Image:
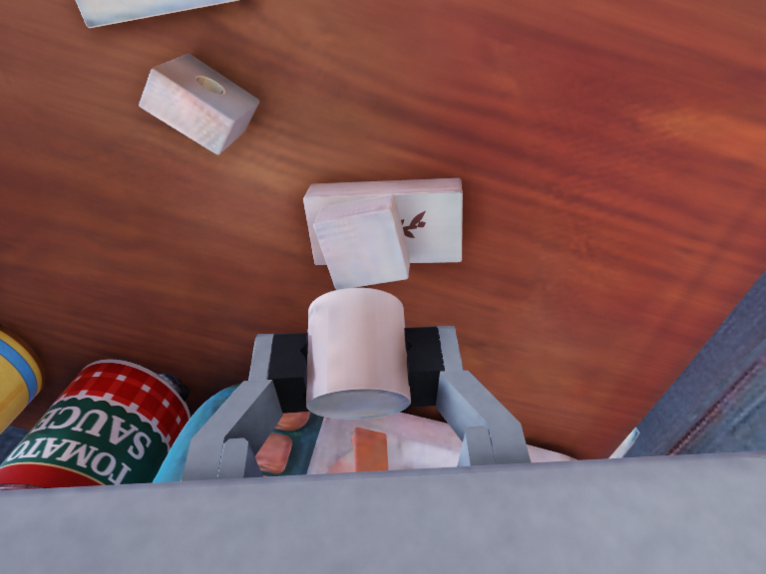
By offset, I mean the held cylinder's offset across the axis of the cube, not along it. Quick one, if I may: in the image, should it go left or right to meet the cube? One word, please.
left
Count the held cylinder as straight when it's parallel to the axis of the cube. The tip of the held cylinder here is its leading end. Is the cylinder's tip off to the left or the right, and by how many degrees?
The left, 13°
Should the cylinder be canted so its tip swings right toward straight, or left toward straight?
Right
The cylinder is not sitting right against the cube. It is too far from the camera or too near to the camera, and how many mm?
Too near to the camera, by 2.1 mm.
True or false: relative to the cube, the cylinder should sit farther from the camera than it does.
True
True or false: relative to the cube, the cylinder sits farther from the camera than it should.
False
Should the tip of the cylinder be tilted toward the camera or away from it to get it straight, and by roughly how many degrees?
Away from the camera, 25°
